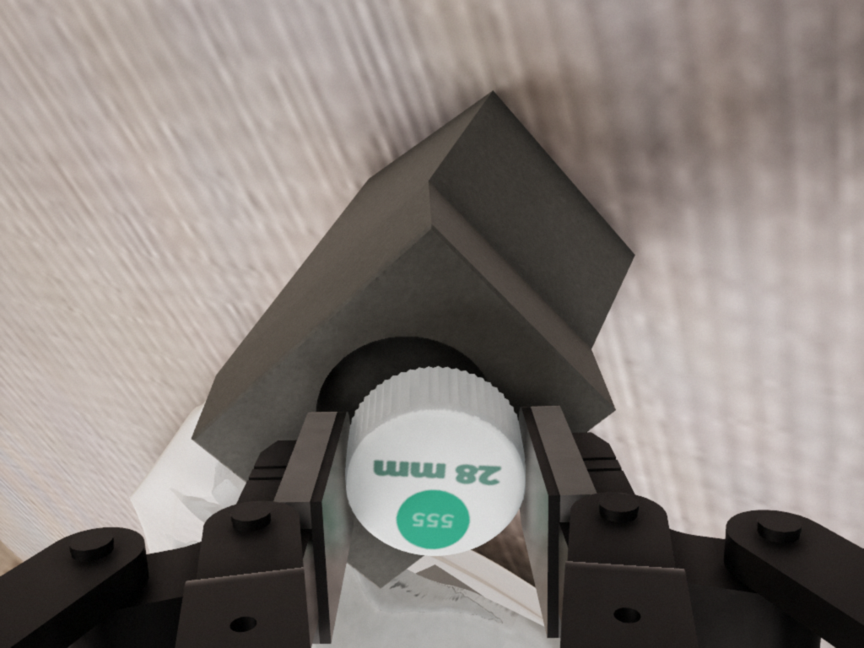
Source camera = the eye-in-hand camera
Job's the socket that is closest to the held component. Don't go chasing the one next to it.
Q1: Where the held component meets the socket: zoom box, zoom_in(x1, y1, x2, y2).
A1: zoom_in(260, 198, 710, 648)
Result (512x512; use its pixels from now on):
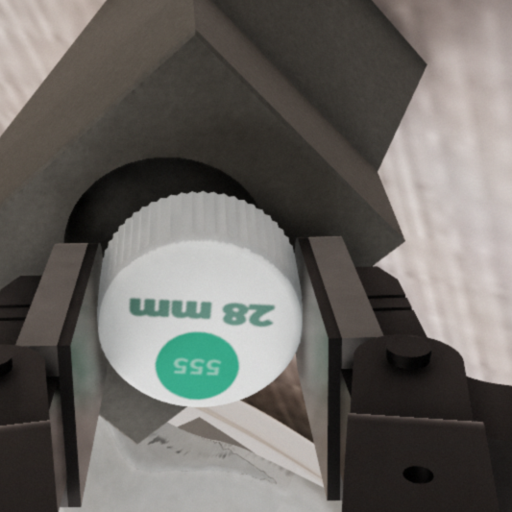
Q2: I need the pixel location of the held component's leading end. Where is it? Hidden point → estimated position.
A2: (199, 277)
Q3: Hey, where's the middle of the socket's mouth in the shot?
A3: (166, 249)
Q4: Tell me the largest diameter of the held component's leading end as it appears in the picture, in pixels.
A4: 197 px
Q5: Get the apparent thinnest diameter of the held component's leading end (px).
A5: 167 px
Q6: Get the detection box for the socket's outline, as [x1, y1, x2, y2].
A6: [63, 157, 268, 333]
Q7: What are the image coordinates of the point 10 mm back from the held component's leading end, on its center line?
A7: (200, 314)
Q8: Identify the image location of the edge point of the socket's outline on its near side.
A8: (163, 157)
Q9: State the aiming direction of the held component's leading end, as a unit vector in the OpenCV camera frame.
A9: [-0.01, -0.43, 0.90]
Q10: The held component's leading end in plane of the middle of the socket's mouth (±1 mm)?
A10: No
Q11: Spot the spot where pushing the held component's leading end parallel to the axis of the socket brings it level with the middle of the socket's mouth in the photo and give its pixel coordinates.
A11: (198, 263)
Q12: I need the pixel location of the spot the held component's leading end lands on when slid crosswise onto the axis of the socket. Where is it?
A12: (166, 263)
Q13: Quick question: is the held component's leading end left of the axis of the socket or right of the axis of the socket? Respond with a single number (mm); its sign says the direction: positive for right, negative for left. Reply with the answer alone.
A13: 5
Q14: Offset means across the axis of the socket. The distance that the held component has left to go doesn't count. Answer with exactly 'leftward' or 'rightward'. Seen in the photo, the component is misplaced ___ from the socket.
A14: rightward
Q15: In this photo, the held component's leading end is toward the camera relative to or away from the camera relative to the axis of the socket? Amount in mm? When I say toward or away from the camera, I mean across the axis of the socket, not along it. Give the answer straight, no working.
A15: Away, 3 mm
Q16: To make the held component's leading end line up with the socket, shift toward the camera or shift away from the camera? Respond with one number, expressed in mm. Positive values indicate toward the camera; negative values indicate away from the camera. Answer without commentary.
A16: 3
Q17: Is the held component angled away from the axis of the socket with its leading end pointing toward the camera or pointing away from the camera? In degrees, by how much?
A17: 0 degrees
